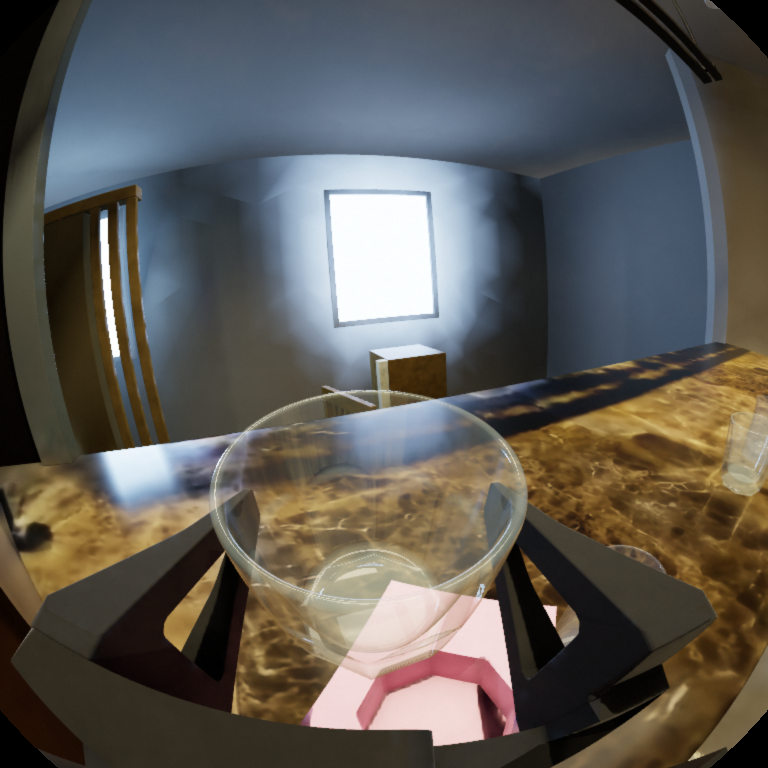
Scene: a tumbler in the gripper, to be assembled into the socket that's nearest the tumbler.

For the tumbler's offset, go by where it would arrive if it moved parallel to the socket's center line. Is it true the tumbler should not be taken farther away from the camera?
Yes
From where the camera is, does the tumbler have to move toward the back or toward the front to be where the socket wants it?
front
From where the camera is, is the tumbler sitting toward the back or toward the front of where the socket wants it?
back
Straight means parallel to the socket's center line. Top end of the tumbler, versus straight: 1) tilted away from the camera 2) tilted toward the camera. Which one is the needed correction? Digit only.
1
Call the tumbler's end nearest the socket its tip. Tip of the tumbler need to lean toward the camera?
Yes
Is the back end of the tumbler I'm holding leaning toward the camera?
Yes.
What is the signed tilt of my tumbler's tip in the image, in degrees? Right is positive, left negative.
-4°
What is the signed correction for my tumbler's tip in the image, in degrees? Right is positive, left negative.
4°
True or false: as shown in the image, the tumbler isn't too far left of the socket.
False
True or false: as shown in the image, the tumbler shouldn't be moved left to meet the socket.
True
